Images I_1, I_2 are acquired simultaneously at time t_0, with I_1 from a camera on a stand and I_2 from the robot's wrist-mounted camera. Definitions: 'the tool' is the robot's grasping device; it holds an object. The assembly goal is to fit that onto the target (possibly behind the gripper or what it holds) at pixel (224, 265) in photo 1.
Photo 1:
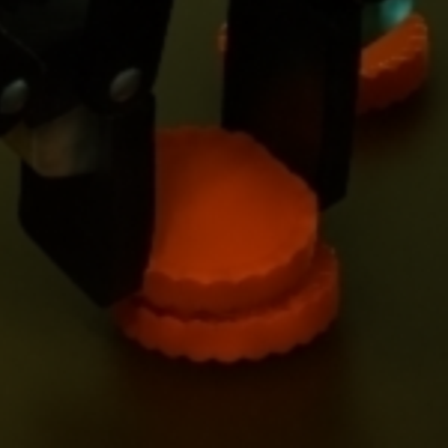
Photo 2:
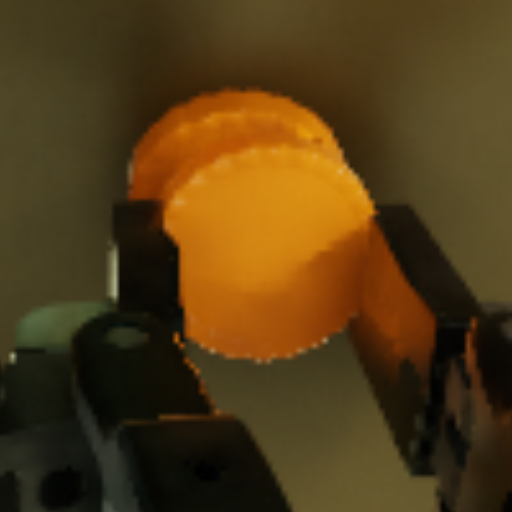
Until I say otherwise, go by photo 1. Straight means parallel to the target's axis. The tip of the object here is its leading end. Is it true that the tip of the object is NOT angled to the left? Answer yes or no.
no
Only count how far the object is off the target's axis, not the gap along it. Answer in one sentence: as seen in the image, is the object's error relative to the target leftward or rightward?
Its error is leftward.
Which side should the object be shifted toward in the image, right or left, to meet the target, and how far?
Right, 3.2 mm
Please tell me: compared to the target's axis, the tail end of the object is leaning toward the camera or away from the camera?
Toward
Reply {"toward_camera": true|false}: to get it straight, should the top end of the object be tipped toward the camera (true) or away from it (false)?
{"toward_camera": false}
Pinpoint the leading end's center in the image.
(200, 235)
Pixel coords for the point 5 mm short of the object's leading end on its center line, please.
(202, 209)
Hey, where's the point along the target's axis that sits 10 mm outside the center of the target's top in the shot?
(222, 202)
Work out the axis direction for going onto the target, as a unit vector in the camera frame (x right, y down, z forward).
[0.04, 0.90, 0.44]
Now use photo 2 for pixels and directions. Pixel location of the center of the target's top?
(238, 208)
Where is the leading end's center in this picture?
(260, 238)
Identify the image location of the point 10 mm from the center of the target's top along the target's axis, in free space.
(241, 252)
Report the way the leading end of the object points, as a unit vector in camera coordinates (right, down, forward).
[0.02, -0.33, 0.94]
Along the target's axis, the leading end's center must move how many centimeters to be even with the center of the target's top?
0.52 cm
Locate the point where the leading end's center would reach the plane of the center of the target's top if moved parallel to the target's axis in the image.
(258, 216)
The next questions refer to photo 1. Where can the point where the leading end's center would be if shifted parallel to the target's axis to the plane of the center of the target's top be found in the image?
(201, 268)
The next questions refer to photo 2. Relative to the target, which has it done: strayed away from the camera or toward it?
away
